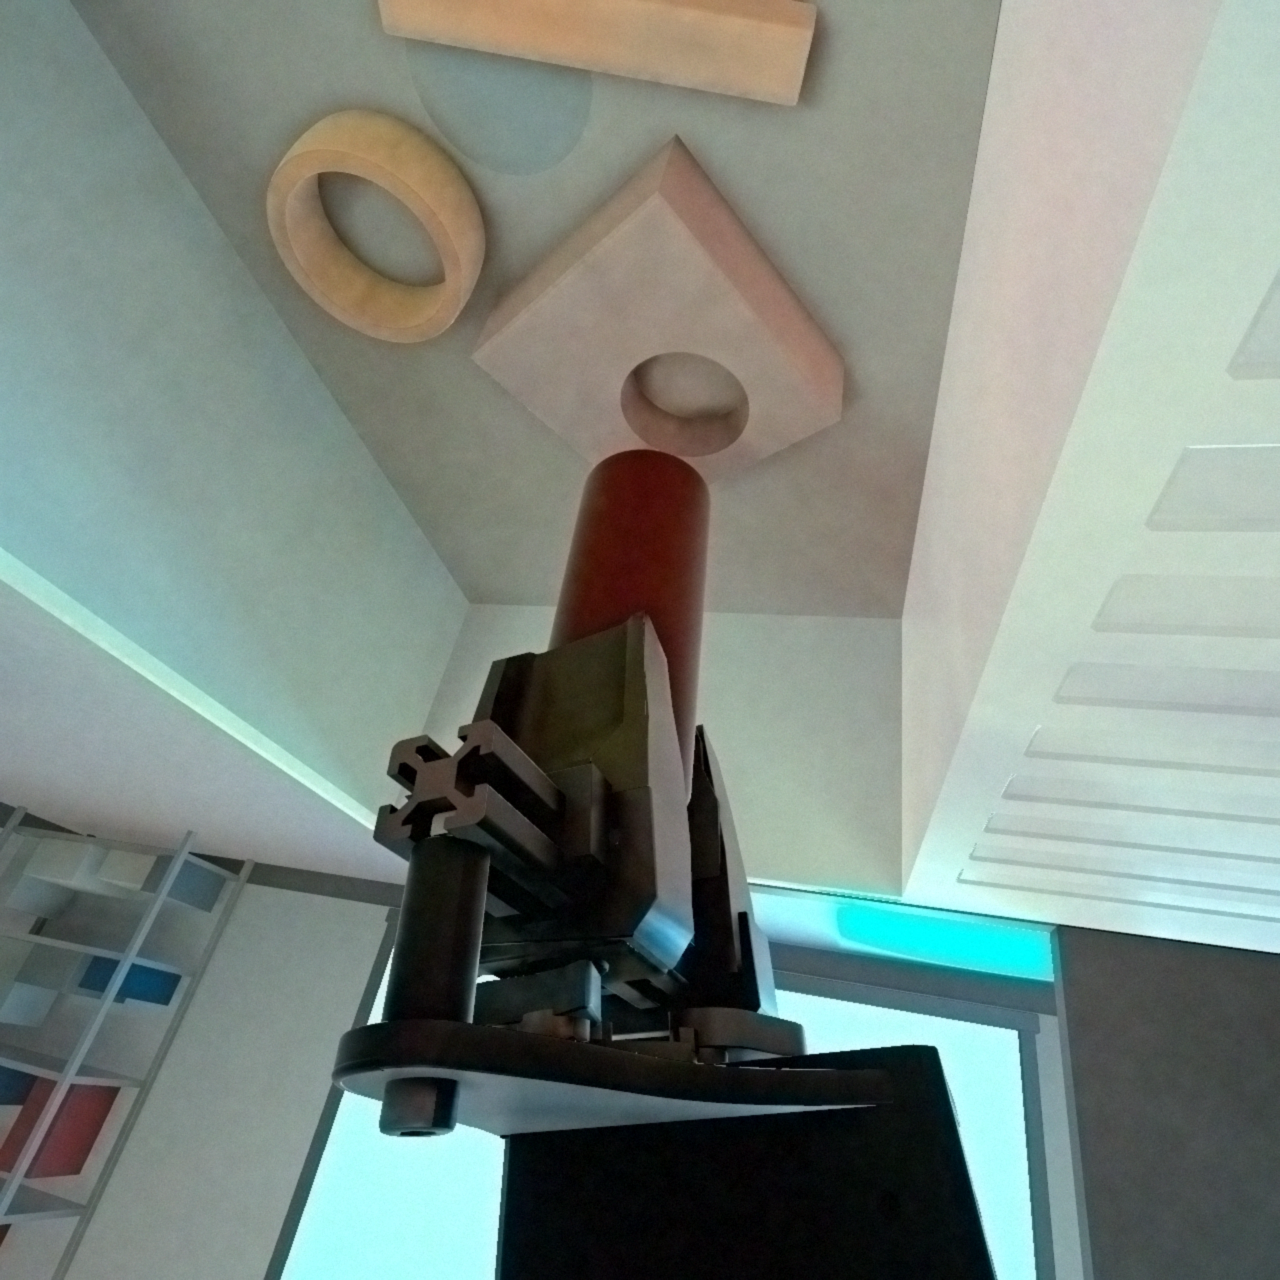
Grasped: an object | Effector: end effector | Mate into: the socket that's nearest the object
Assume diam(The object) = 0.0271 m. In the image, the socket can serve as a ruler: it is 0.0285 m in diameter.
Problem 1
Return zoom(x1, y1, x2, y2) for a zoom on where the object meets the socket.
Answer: zoom(500, 310, 910, 720)
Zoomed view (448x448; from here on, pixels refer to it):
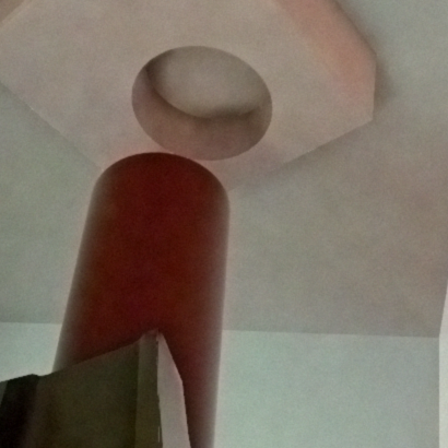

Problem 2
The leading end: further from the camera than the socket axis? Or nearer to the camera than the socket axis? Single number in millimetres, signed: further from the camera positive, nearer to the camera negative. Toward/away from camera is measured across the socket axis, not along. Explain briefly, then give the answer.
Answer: Leading end at x=160, y=206, socket at x=201, y=107
Gap along the axis ≈ 22.1 mm
Pushed straight in, it lands at x=179, y=128
Its miss has a component of 25.5 px further from the camera
Scale that way ≈ 3.81 px/mm
Offset = 25.5 / 3.81 = 6.7 mm
Answer: +6.7

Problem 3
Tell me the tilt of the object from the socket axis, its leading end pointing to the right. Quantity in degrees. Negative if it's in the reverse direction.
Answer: -4

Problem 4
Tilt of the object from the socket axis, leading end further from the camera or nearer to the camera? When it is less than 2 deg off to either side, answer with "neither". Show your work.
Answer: If it were straight, the object would be seen about 48° from end-on
It's seen about 43° from end-on
Its back end leans 48 - 43 = 5° nearer to the camera, so its leading end points further from the camera
Answer: Further
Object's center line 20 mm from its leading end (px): x=149, y=283
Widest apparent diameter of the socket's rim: 142 px
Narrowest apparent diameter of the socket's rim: 112 px
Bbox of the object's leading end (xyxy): [91, 150, 230, 256]
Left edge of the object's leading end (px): x=91, y=193
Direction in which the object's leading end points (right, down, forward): [0.11, -0.80, 0.59]
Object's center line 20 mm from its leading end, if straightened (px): x=140, y=288
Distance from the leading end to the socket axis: 7.5 mm
